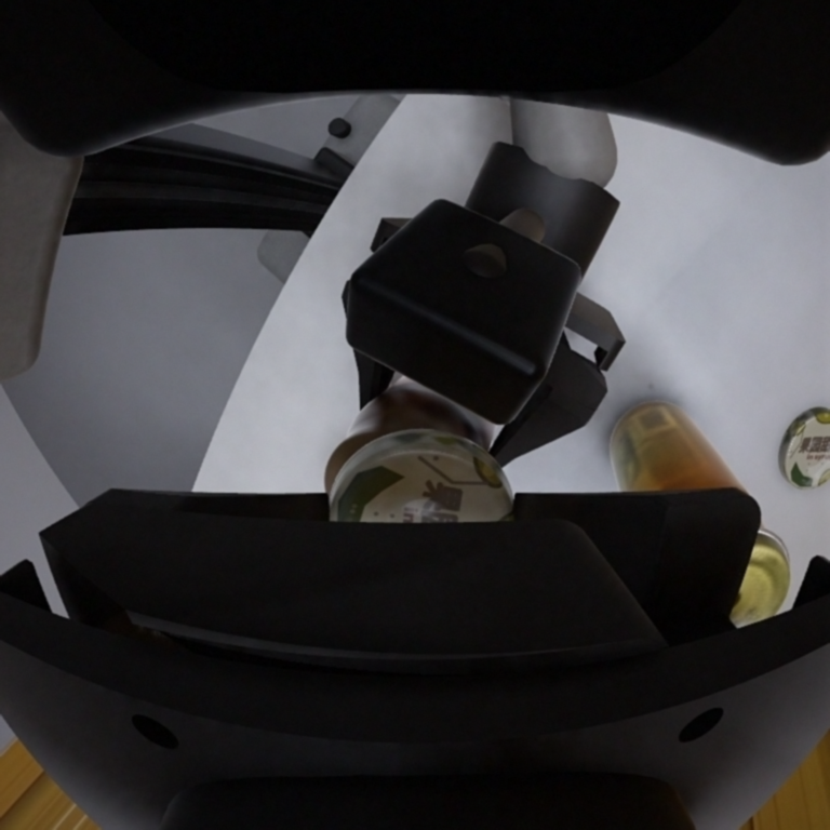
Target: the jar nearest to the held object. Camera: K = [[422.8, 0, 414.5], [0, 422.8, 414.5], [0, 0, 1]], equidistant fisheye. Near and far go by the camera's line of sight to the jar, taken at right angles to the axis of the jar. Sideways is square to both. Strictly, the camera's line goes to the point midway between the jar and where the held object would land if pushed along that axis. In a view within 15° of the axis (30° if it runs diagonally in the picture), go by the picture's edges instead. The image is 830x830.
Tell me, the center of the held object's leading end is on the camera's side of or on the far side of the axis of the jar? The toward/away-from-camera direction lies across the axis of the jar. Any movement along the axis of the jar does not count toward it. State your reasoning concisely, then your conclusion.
Leading end at (421, 515), jar at (382, 501)
Gap along the axis ≈ 18.4 mm
Pushed straight on, it lands at (436, 487)
Its miss has a component of 40.2 px towards the camera
Scale that way ≈ 2.21 px/mm
Offset = 40.2 / 2.21 = 18.2 mm
So: camera's side
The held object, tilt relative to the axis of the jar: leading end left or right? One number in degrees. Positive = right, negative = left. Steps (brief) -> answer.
Leading end at (421, 515)
10 mm back along its center line: (421, 532)
If it were straight, that would be at (412, 533)
The difference has a component of 7.3 px right
At about 3.36 px/mm, that's 7.3 / 3.36 = 2.2 mm
Its rear end leans asin(2.2 / 10) = 13° that way, so its leading end points left
So: -13
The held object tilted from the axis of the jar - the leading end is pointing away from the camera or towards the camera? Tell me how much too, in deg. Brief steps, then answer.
Leading end at (421, 515)
10 mm back along its center line: (421, 532)
If it were straight, that would be at (412, 533)
The difference has a component of 5.0 px towards the camera
At about 2.57 px/mm, that's 5.0 / 2.57 = 1.9 mm
Its rear end leans asin(1.9 / 10) = 11° that way, so its leading end points away from the camera
So: away, 11°
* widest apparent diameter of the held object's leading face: 183 px
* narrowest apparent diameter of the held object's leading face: 158 px
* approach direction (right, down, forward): [0.29, -0.34, 0.89]
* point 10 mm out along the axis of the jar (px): (372, 516)
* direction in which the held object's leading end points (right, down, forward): [0.01, -0.29, 0.96]
